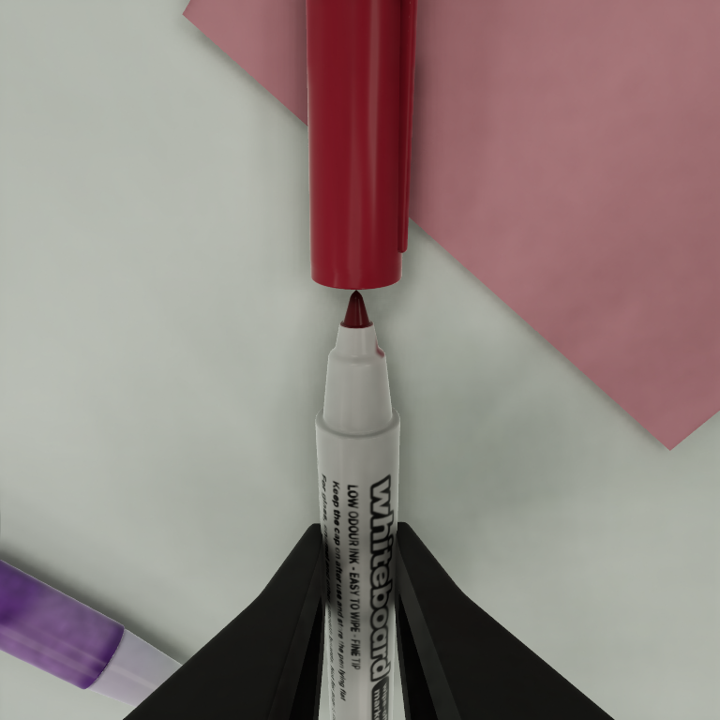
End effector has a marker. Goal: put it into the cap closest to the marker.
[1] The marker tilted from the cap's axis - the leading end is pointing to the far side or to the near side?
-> far side
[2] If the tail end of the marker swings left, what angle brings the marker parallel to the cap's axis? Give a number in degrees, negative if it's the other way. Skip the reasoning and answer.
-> +1
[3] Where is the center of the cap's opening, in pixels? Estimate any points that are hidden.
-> (356, 277)
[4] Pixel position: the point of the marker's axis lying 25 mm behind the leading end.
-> (357, 416)
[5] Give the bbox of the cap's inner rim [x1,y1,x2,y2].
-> [316, 267, 395, 288]
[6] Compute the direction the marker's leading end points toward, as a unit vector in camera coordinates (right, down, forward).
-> [-0.01, -0.93, -0.38]
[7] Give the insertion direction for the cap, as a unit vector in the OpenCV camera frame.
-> [0.00, -0.91, -0.42]
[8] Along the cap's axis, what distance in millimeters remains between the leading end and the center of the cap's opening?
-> 2 mm
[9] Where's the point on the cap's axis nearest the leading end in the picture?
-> (356, 289)
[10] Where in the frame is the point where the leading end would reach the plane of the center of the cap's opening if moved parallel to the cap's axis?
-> (356, 277)
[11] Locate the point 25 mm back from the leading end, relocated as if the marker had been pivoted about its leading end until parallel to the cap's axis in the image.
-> (356, 413)
